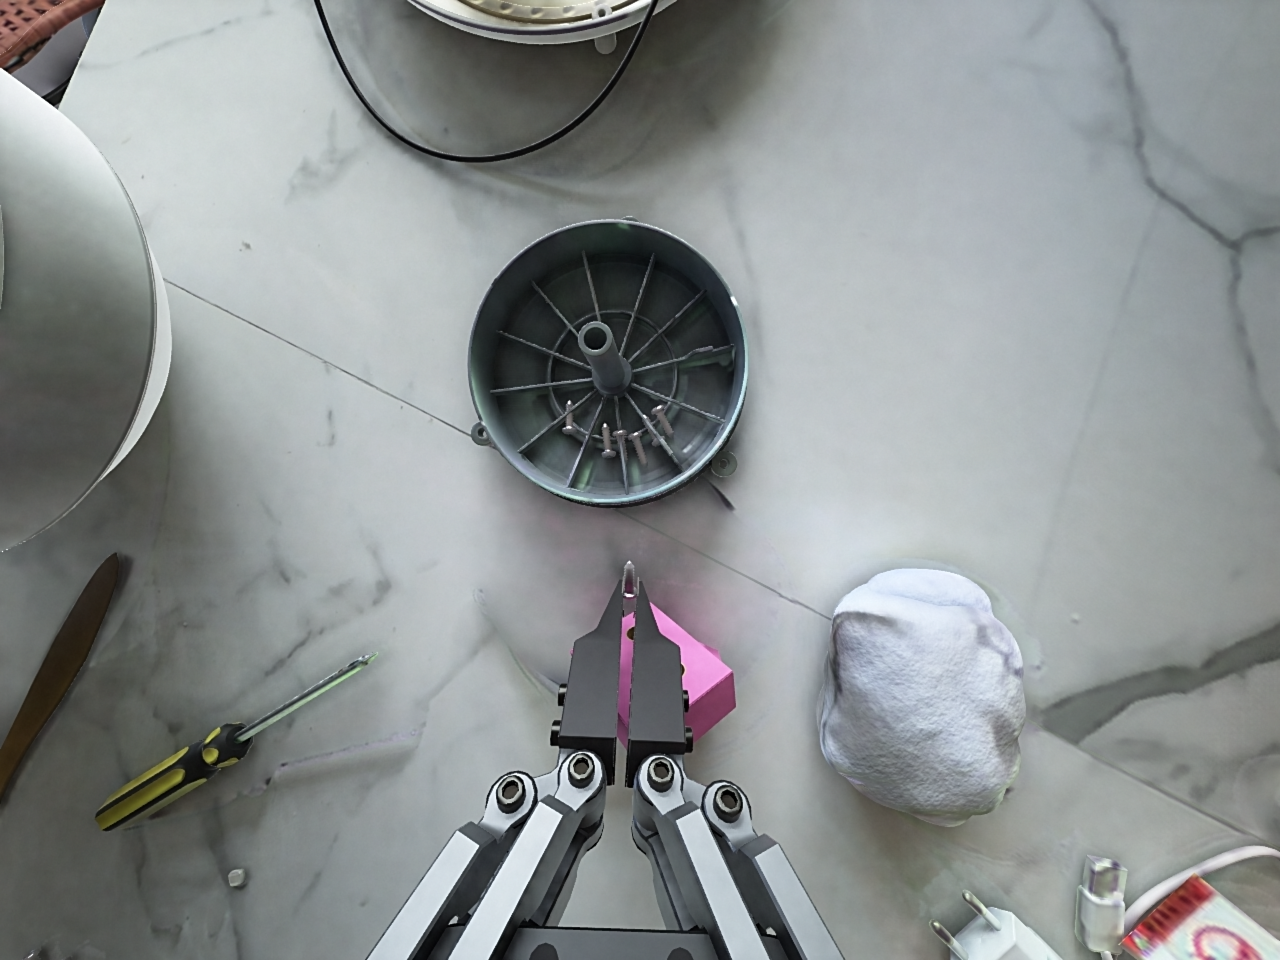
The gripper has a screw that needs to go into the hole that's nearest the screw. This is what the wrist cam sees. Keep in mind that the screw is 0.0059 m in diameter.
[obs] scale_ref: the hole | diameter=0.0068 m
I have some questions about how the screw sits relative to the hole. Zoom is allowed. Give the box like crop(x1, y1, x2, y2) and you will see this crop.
crop(570, 540, 680, 650)
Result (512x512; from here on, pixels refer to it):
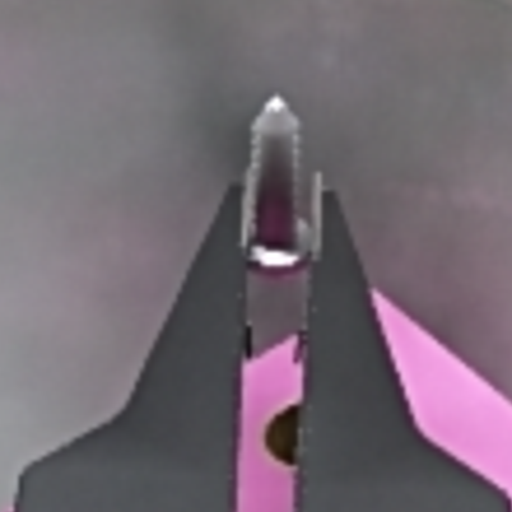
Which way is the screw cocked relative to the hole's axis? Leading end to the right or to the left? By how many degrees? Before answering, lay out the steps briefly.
Leading end at (276, 261)
10 mm back along its center line: (276, 157)
If it were straight, that would be at (255, 156)
The difference has a component of 20.5 px to the right
At about 13.4 px/mm, that's 20.5 / 13.4 = 1.5 mm
Its back end leans asin(1.5 / 10) = 9° that way, so its leading end points to the left
Answer: left, 9 degrees
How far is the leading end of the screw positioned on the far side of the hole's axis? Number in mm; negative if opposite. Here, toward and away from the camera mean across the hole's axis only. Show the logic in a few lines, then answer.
Leading end at (276, 261), hole at (307, 432)
Gap along the axis ≈ 14.1 mm
Pushed straight in, it lands at (304, 400)
Its miss has a component of 31.5 px further from the camera
Scale that way ≈ 9.15 px/mm
Offset = 31.5 / 9.15 = 3.4 mm
Answer: 3.4
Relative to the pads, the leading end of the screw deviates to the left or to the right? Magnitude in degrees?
right, 3 degrees
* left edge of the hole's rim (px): (264, 442)
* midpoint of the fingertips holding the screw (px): (277, 170)
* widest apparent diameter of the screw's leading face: 79 px
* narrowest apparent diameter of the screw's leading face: 53 px
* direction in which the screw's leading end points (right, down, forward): [-0.01, 0.90, 0.44]
